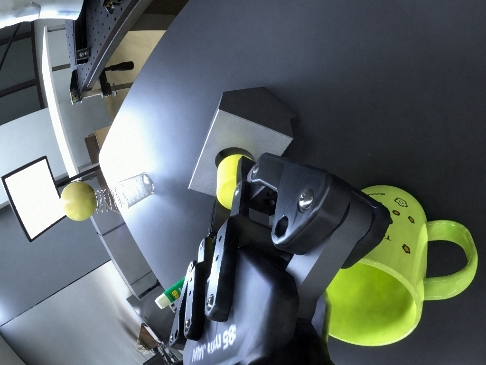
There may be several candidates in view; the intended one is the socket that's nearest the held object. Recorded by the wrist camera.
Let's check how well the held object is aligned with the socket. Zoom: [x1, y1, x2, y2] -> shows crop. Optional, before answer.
[190, 120, 290, 220]
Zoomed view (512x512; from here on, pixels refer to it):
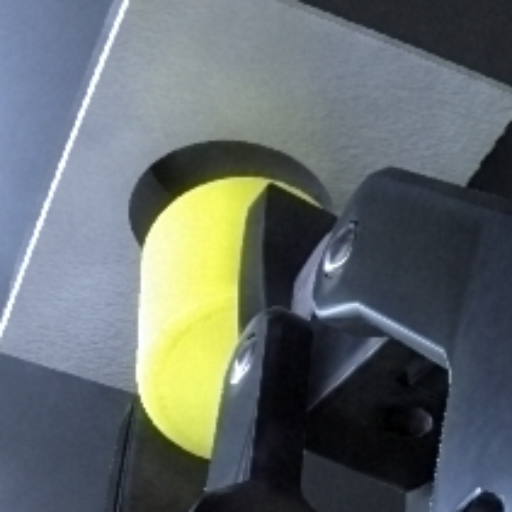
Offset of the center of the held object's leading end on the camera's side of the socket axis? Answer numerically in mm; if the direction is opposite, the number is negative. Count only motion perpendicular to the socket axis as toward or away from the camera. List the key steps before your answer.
Leading end at [243, 266], socket at [231, 221]
Gap along the axis ≈ 8.0 mm
Pushed straight in, it lands at [246, 229]
Its miss has a component of 7.3 px farther from the camera
Scale that way ≈ 4.66 px/mm
Offset = 7.3 / 4.66 = 1.6 mm
Answer: -1.6
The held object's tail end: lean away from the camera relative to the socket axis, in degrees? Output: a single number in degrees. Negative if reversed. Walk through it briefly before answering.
Leading end at [243, 266]
10 mm back along its center line: [246, 302]
If it were straight, that would be at [238, 314]
The difference has a component of 10.8 px closer to the camera
At about 4.67 px/mm, that's 10.8 / 4.67 = 2.3 mm
Its tail end leans asin(2.3 / 10) = 13° that way, so its leading end points farther from the camera
Answer: -13
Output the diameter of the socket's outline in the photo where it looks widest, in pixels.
207
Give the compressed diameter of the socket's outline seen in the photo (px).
151
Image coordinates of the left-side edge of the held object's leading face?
[141, 260]
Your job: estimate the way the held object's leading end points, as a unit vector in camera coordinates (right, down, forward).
[-0.06, -0.57, 0.82]
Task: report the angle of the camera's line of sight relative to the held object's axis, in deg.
32
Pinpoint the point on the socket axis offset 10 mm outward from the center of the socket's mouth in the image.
[226, 266]
